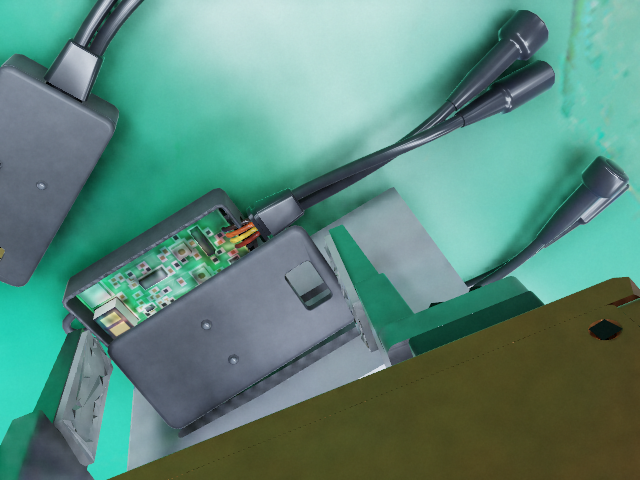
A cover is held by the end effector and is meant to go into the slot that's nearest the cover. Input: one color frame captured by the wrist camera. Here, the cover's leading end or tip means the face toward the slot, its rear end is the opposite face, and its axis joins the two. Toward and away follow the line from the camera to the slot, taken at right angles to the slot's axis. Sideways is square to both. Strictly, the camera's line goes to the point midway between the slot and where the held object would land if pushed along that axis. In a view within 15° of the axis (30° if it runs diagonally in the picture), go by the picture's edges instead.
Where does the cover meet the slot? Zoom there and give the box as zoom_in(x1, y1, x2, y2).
zoom_in(110, 140, 450, 480)
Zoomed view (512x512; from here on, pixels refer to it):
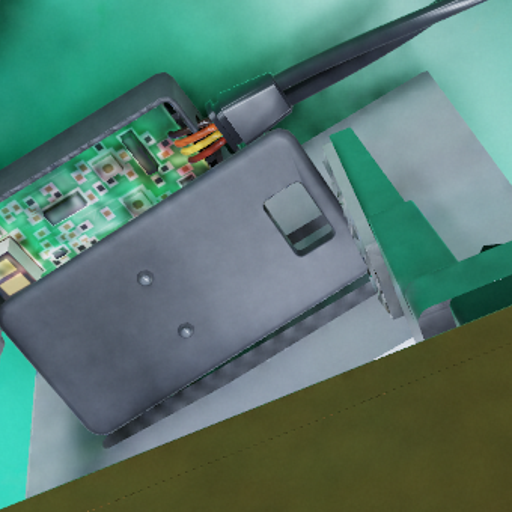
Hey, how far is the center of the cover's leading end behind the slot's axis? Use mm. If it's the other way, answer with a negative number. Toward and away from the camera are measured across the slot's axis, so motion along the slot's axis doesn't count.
0.5
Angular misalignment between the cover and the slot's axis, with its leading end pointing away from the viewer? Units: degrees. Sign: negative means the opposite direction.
-13
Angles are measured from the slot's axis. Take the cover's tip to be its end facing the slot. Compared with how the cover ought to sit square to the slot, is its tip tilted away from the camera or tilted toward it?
Toward it
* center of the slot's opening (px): (245, 363)
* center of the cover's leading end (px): (237, 354)
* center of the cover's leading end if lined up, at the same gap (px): (238, 355)
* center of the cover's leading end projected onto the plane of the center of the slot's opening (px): (244, 362)
